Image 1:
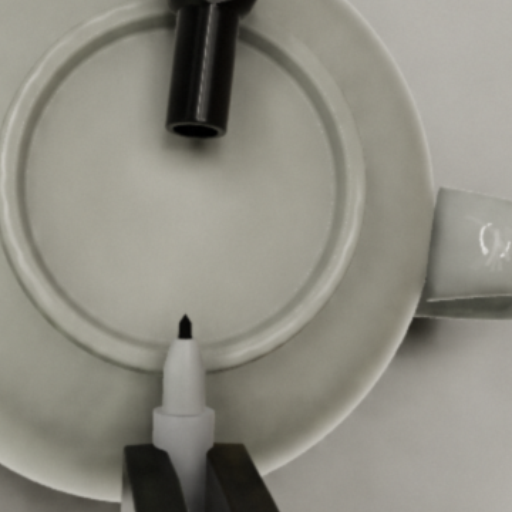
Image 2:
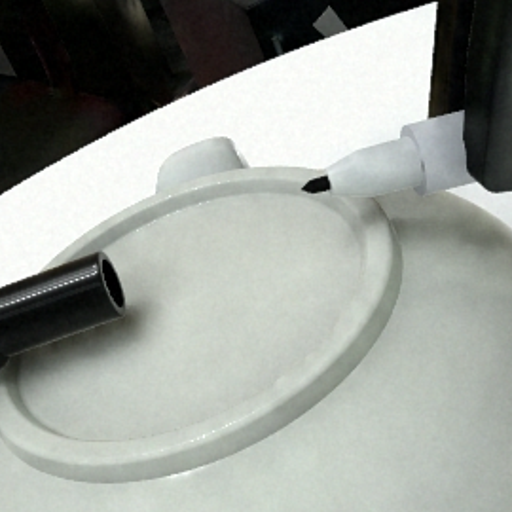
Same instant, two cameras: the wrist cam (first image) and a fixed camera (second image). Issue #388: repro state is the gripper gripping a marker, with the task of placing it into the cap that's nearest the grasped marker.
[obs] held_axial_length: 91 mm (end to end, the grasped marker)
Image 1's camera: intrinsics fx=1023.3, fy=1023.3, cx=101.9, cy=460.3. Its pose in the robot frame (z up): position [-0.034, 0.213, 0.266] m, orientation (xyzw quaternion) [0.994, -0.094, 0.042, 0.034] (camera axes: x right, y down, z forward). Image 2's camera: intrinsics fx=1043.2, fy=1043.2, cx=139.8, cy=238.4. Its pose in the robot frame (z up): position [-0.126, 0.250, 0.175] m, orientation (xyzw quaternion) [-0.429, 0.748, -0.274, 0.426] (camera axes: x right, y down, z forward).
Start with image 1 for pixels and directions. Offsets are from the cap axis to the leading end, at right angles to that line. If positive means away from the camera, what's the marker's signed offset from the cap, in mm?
-2.9 mm

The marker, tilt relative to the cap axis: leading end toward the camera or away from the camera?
toward

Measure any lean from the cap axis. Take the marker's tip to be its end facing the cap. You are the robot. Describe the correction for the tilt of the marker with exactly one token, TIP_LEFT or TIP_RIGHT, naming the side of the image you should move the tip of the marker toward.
TIP_RIGHT

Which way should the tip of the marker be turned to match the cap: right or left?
Right

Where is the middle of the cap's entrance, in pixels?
(195, 130)

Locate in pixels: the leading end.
(185, 313)

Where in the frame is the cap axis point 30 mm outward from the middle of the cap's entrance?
(174, 315)

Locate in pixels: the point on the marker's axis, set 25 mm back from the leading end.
(182, 463)

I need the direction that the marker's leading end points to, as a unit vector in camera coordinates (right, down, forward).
[0.00, -0.97, -0.26]

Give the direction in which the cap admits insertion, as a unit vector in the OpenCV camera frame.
[0.11, -0.99, -0.06]

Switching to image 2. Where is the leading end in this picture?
(300, 189)

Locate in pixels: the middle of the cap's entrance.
(112, 283)

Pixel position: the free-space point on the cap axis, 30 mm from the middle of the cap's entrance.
(311, 212)

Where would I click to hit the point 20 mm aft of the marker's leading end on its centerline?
(441, 153)

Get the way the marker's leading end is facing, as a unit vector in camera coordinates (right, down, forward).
[-0.97, 0.25, 0.00]

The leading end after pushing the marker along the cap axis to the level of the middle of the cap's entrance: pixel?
(103, 261)

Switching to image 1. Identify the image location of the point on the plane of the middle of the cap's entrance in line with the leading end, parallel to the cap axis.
(207, 127)
